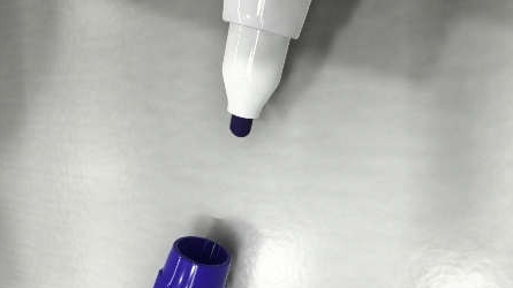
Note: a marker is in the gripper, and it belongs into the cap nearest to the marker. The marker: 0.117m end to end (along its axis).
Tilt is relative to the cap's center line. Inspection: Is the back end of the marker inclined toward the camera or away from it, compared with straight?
The back end is inclined 9.0° toward the camera.
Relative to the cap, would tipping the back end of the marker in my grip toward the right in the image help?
Yes
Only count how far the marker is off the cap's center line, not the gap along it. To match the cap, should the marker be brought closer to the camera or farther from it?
Farther
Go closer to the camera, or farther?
Farther.
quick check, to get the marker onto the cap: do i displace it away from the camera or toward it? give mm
away from the camera, 1.6 mm
